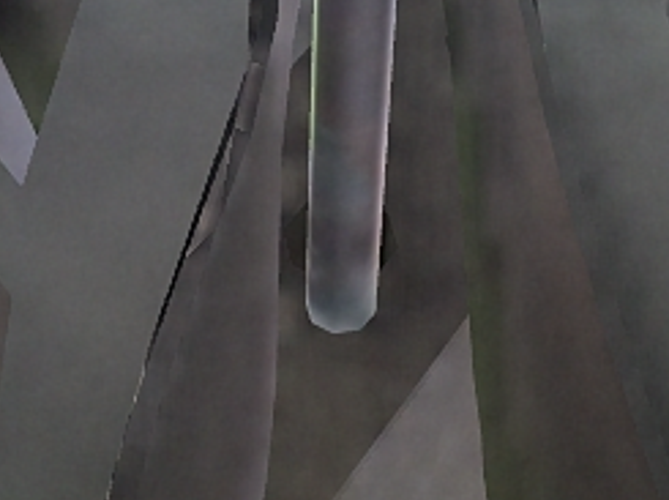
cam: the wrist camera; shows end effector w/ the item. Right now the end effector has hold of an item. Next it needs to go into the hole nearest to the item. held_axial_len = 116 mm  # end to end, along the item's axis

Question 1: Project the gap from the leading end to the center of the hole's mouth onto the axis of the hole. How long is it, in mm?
1.3 mm

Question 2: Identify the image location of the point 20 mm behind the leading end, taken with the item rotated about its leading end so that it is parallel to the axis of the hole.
(349, 115)

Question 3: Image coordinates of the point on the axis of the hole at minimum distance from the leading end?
(341, 227)

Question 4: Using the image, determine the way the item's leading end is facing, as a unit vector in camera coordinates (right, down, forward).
[-0.07, 0.69, 0.72]

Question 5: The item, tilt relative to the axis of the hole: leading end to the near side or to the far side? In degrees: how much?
near side, 6.6°

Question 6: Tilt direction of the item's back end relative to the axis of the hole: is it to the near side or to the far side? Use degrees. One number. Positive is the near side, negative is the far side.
-6.6

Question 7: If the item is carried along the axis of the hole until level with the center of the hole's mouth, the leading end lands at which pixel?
(339, 318)

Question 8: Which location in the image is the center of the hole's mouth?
(340, 238)

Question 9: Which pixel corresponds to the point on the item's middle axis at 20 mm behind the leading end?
(350, 87)

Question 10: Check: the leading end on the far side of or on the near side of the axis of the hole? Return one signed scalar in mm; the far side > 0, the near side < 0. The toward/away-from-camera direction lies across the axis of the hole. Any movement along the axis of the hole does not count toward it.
-6.8

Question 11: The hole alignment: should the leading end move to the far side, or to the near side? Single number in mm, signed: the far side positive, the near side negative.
+6.8

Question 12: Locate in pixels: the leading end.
(340, 307)
